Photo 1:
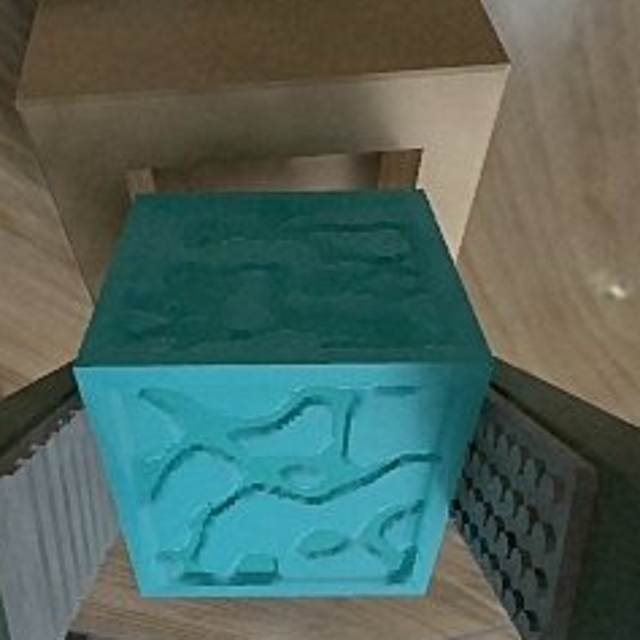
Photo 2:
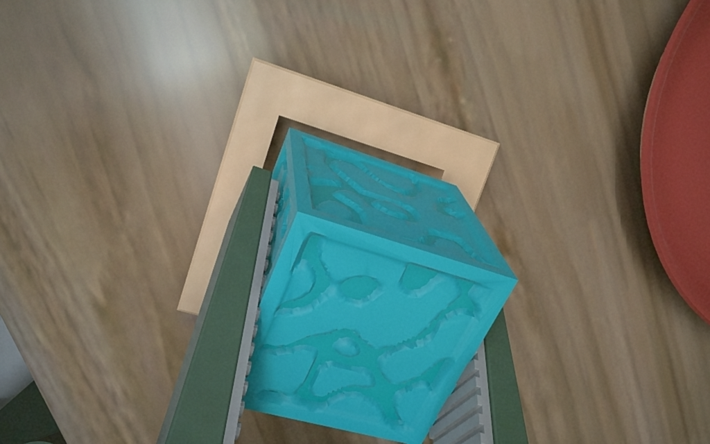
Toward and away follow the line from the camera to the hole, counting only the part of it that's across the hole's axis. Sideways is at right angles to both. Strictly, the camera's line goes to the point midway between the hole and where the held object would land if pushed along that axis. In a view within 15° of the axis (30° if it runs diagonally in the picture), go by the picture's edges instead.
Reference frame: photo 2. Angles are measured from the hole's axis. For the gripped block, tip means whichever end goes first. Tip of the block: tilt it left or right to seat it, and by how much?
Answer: Left by 7.2°
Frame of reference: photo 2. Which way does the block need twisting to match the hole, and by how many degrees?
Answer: Counterclockwise, 1.7°
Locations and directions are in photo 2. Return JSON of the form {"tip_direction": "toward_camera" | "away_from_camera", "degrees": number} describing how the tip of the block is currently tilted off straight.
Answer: {"tip_direction": "toward_camera", "degrees": 12.1}
